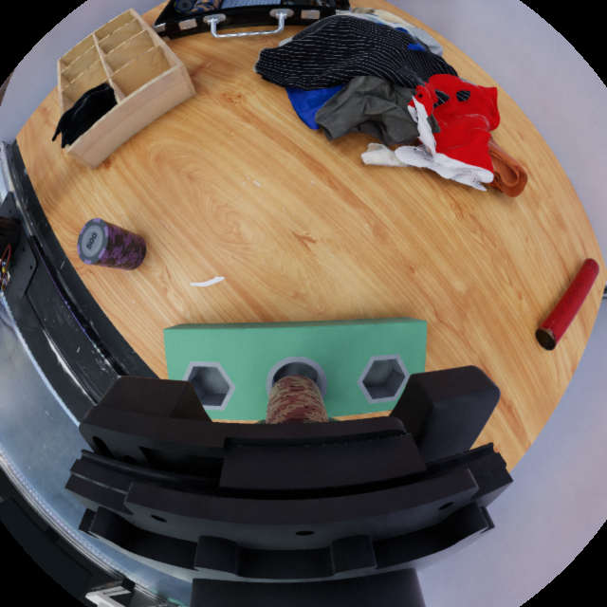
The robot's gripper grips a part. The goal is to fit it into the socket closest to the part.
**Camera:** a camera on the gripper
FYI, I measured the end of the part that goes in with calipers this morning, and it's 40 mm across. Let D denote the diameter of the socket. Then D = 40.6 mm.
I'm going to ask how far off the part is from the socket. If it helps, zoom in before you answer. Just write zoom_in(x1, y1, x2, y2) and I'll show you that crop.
zoom_in(230, 330, 350, 450)
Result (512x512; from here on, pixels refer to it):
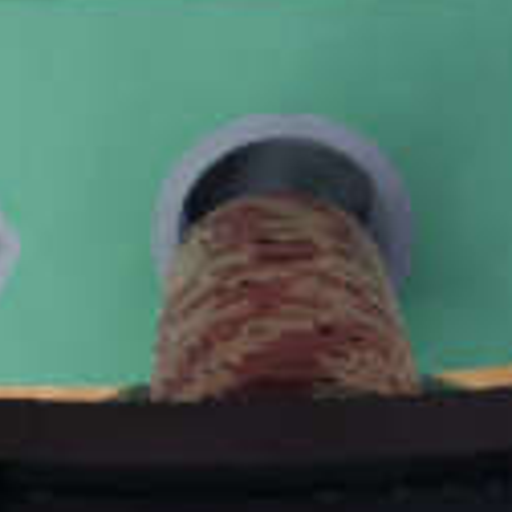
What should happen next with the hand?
Shift the part 2.4 mm to the right and 5.7 mm nearer to the camera. Then push it straight in.
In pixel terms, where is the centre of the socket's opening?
(284, 240)
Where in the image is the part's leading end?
(277, 294)
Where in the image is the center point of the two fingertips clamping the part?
(276, 405)
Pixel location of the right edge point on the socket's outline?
(392, 227)
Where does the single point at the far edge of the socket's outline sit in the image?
(295, 336)
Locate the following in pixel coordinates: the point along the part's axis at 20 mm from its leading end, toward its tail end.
(280, 344)
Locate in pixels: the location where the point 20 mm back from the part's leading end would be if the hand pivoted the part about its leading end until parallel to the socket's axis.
(282, 342)
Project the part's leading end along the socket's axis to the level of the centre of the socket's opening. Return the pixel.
(274, 269)
